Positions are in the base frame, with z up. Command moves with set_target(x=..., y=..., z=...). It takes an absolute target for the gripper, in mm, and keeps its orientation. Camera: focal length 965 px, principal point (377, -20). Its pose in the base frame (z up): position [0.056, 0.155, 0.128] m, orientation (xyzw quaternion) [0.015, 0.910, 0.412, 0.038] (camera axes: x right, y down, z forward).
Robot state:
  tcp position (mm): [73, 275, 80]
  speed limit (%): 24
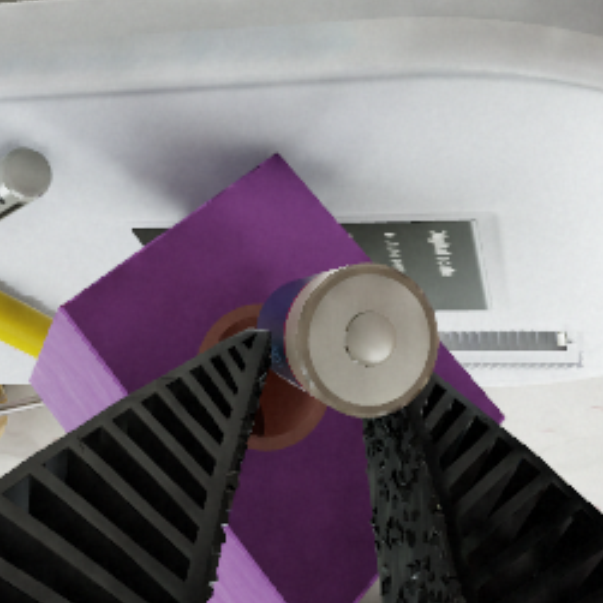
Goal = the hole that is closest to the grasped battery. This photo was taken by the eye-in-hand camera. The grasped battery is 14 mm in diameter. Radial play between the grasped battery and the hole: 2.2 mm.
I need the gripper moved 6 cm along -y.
set_target(x=73, y=215, z=80)
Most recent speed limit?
24%
